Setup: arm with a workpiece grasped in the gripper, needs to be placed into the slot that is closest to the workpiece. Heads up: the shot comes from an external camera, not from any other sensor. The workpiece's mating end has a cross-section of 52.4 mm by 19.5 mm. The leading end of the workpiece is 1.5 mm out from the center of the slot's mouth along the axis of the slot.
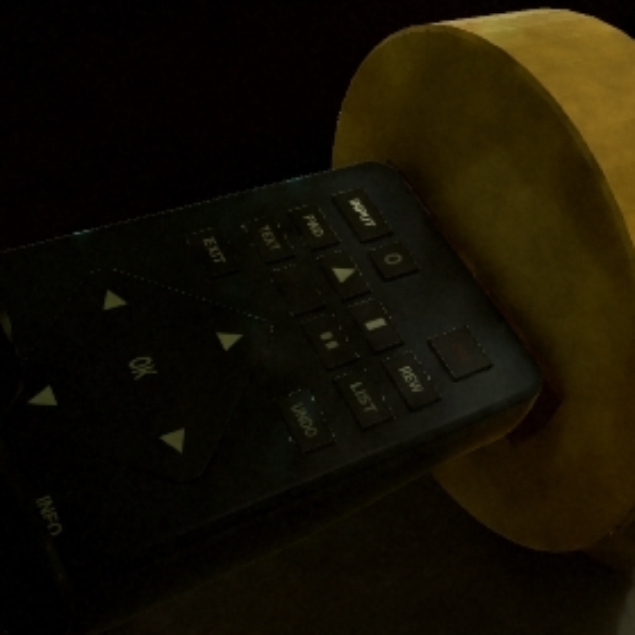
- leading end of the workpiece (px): (456, 293)
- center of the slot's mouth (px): (454, 304)
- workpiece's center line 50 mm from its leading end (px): (162, 396)
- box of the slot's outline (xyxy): [376, 160, 562, 442]
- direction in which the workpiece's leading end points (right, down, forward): [0.84, -0.31, 0.45]
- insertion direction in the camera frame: [0.82, -0.29, 0.50]
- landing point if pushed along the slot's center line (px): (463, 291)
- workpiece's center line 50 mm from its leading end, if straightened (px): (164, 392)
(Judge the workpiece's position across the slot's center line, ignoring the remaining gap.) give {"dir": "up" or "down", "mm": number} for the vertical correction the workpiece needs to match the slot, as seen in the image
{"dir": "down", "mm": 1.6}
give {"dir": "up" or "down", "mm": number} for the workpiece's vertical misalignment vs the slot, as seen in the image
{"dir": "up", "mm": 1.6}
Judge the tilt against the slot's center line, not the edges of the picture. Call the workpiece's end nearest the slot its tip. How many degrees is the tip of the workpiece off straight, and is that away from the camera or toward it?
3°, toward the camera
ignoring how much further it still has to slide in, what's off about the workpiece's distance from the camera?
it's too close
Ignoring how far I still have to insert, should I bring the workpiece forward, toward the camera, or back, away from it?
I should bring it back.
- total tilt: 3 deg
